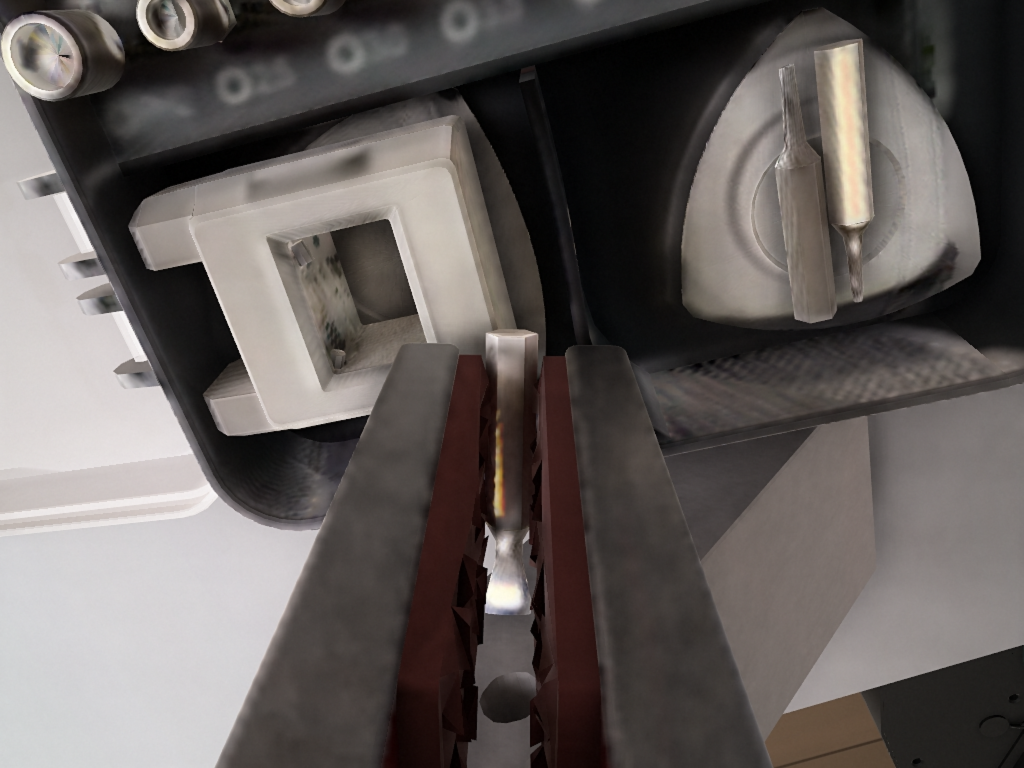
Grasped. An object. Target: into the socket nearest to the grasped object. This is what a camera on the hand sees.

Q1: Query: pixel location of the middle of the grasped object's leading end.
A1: (507, 613)
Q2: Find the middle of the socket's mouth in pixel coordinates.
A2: (511, 696)
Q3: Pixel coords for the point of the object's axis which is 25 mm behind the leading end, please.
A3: (512, 357)
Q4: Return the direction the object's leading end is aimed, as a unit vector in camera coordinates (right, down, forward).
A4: [-0.02, 0.97, 0.24]
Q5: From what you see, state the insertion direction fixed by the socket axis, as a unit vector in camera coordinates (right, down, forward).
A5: [0.24, 0.88, 0.42]
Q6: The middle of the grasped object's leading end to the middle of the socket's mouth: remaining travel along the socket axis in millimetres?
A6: 8.5 mm
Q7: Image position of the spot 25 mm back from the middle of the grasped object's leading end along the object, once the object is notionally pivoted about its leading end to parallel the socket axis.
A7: (436, 384)
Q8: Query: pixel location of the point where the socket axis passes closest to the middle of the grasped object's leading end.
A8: (489, 632)
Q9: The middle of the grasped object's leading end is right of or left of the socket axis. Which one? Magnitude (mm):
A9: Right, 2.2 mm
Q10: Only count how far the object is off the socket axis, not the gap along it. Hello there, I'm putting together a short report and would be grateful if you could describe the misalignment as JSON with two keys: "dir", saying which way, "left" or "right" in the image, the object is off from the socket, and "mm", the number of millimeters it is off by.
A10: {"dir": "right", "mm": 2.2}
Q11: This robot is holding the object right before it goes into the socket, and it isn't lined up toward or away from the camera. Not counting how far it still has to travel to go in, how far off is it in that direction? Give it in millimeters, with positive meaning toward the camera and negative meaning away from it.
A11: -1.7 mm
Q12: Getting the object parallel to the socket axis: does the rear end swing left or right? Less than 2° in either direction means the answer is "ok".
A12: Left
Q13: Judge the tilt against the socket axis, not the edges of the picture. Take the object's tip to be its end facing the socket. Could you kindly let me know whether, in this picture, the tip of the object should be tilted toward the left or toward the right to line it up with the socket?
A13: The tip should be tilted toward the right.
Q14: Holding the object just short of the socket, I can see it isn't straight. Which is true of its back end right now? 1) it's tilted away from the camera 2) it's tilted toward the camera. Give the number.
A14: 1
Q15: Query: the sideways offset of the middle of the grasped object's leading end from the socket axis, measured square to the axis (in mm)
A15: 2.8 mm
